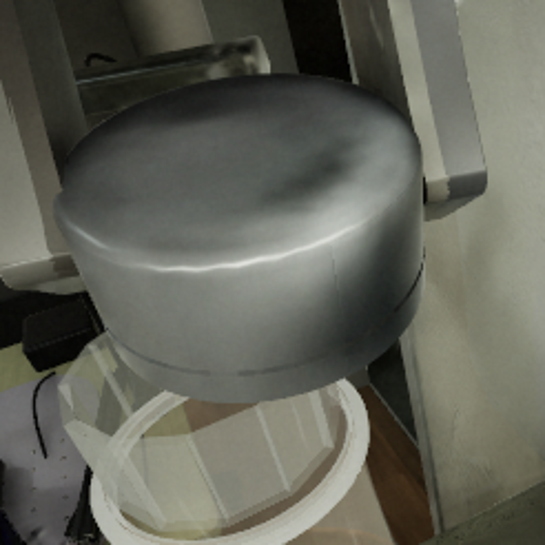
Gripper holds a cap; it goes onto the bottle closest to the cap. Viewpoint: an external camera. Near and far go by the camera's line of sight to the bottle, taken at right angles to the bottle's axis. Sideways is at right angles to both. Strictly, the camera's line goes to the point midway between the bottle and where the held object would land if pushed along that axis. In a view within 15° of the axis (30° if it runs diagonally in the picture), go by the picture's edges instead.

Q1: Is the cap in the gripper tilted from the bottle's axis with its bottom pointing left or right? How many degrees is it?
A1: 3.4° left
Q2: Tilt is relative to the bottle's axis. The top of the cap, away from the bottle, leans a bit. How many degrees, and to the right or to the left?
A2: 3.4° to the right
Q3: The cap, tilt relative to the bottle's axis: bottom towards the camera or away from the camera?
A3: away
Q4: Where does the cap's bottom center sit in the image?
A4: (270, 285)
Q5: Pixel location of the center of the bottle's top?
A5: (190, 353)
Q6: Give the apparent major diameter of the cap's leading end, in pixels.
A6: 318
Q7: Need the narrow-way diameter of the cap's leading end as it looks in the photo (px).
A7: 200
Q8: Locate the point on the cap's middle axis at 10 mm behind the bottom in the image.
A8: (256, 215)
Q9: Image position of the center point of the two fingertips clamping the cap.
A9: (265, 257)
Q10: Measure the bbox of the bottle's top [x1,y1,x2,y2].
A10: [56, 284, 318, 447]
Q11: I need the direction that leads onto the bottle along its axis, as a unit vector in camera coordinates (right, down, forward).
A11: [0.14, 0.77, 0.62]
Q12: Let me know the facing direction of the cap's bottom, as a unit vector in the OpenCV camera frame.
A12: [0.01, 0.67, 0.74]
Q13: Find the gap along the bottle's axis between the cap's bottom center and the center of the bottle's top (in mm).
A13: 6
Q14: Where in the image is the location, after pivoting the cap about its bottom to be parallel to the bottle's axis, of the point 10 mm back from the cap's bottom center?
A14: (247, 209)
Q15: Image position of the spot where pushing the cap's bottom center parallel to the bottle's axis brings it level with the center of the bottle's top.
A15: (282, 324)
